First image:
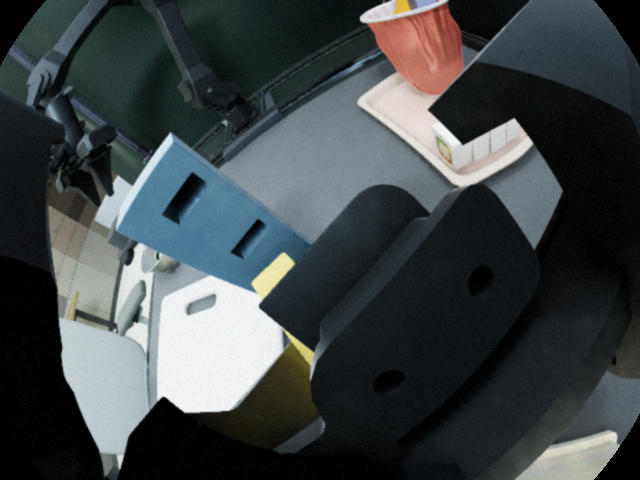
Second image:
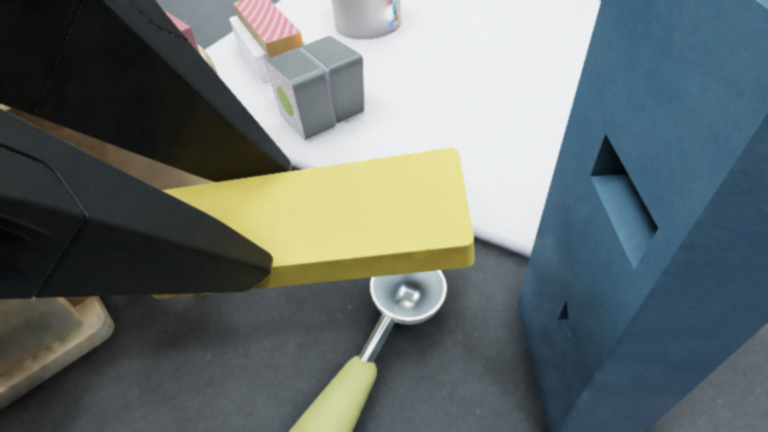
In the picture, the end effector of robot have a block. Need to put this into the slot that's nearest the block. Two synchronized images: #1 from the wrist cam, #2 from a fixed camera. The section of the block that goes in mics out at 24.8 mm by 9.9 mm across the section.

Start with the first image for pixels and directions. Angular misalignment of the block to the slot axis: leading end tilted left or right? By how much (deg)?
1 degree left
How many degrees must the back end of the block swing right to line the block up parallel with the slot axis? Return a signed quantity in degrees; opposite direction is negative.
-1
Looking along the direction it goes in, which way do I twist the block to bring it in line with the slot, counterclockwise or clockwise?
Twist it 10° counterclockwise.
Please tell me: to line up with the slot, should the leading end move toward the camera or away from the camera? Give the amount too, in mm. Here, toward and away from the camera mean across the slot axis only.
0 mm
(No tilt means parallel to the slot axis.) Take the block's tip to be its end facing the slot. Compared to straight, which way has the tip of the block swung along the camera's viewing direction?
Toward the camera
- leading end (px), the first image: (271, 270)
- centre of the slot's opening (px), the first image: (250, 239)
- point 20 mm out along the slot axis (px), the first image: (263, 257)
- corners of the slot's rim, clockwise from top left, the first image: (257, 218), (271, 227), (244, 259), (230, 252)
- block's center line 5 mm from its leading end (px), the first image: (275, 276)
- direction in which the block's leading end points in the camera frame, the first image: [-0.60, -0.58, 0.55]
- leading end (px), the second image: (467, 204)
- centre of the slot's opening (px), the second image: (619, 198)
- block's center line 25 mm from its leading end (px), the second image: (354, 219)
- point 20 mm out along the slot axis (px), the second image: (523, 203)
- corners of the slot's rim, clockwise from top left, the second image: (605, 133), (658, 228), (634, 270), (590, 176)
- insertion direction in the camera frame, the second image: [1.00, -0.06, -0.04]
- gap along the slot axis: 32 mm
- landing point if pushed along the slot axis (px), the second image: (619, 196)
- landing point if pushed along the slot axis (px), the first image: (250, 240)
